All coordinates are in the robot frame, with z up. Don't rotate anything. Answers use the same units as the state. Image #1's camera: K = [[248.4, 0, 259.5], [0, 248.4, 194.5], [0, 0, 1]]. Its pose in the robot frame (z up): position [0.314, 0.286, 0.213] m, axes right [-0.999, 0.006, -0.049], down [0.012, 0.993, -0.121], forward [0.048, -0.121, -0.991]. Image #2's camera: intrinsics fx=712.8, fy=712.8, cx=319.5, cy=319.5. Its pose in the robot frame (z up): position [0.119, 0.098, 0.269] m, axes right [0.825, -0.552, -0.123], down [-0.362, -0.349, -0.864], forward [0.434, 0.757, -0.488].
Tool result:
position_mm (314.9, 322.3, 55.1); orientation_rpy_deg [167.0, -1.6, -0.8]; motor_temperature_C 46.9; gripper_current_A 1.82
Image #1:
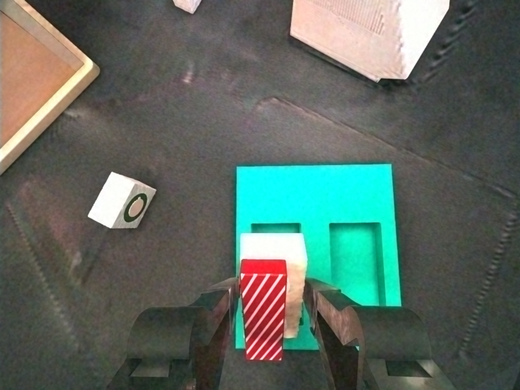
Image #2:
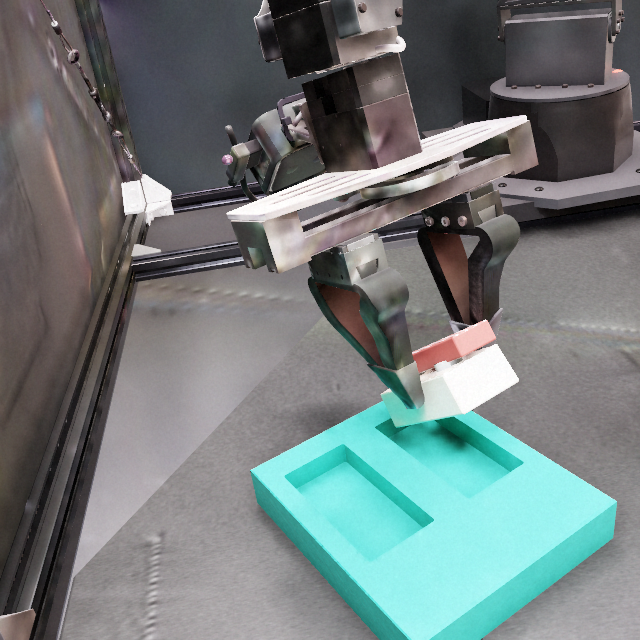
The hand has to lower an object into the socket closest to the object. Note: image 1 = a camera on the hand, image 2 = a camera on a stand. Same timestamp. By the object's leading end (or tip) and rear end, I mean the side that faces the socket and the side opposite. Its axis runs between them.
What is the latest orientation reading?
[167.0, -1.6, -0.8]
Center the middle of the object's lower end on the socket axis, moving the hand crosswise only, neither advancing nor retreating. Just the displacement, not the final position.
(-4.1, 3.2, 0.0)
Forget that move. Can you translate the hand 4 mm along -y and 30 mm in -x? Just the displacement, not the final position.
(-30.0, -4.0, 0.0)
